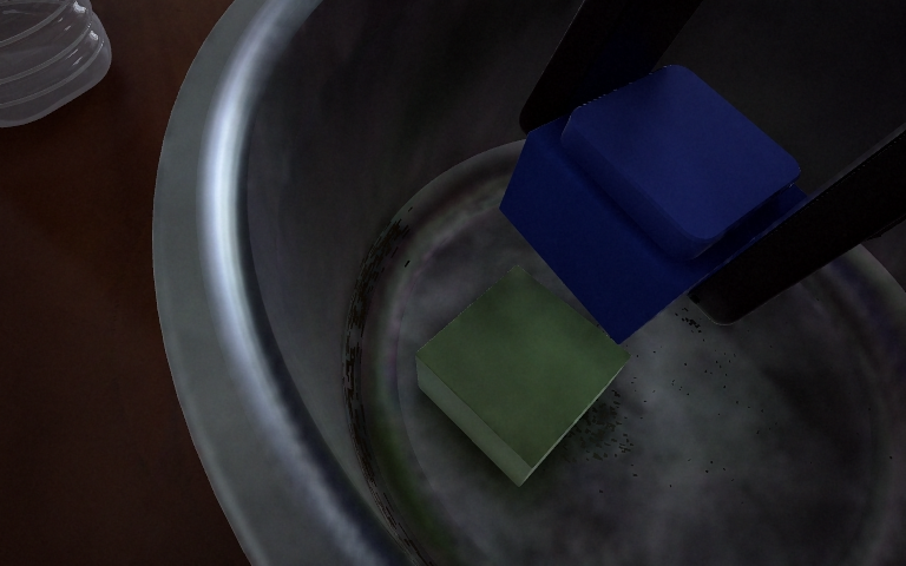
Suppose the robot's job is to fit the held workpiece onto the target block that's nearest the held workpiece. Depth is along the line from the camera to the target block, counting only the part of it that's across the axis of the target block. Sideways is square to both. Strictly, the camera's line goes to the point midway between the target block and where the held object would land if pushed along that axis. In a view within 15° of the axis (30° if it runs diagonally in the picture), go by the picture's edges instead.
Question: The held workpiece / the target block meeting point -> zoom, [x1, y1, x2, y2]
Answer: [270, 30, 780, 540]
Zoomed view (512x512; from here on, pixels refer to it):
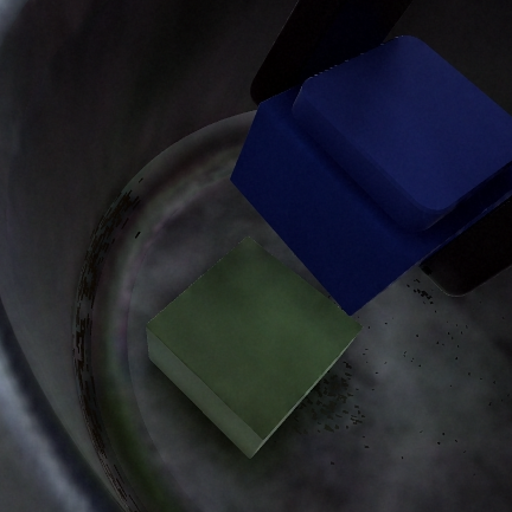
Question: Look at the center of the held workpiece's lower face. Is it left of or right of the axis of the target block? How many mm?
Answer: 6.9 mm right
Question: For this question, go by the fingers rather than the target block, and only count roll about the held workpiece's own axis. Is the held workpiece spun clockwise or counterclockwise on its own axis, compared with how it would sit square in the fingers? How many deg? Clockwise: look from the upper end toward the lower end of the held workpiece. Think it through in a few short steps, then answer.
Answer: Across its lower end, its midline runs from (290, 146) to (409, 271)
Square in the fingers, that would run from (290, 146) to (410, 270)
So it's rolled about 1° clockwise
Answer: 1 deg clockwise
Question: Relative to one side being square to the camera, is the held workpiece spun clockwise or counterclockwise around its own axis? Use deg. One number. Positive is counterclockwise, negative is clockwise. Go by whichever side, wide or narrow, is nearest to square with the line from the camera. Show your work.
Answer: Across its lower end, its midline runs from (290, 146) to (409, 271)
Square to the camera, that would run from (277, 156) to (421, 257)
So it's rolled about 15° clockwise
Answer: -15
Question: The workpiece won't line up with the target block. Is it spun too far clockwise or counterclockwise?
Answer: It's spun 8° too far clockwise.
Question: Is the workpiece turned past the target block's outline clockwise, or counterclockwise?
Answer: clockwise
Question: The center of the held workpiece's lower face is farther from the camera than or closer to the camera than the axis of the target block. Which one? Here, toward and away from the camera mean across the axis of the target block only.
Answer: Farther
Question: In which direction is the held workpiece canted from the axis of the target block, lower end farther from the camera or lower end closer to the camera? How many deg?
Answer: 0 deg
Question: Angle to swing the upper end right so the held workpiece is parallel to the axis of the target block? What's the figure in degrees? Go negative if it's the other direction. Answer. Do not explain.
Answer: -8
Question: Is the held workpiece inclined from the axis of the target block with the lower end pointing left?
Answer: Yes
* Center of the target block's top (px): (255, 325)
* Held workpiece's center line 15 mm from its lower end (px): (388, 152)
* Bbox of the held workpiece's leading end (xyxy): [228, 117, 462, 317]
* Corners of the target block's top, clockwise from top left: (143, 323), (248, 234), (365, 327), (263, 441)
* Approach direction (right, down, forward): [-0.03, 0.54, 0.84]
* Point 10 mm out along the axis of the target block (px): (263, 302)
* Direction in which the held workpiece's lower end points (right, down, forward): [-0.15, 0.47, 0.87]
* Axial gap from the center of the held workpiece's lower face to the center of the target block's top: 21.4 mm
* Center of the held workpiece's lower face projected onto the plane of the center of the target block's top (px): (317, 266)
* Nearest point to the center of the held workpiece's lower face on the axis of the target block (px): (274, 271)
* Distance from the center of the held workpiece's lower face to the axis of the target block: 20.6 mm
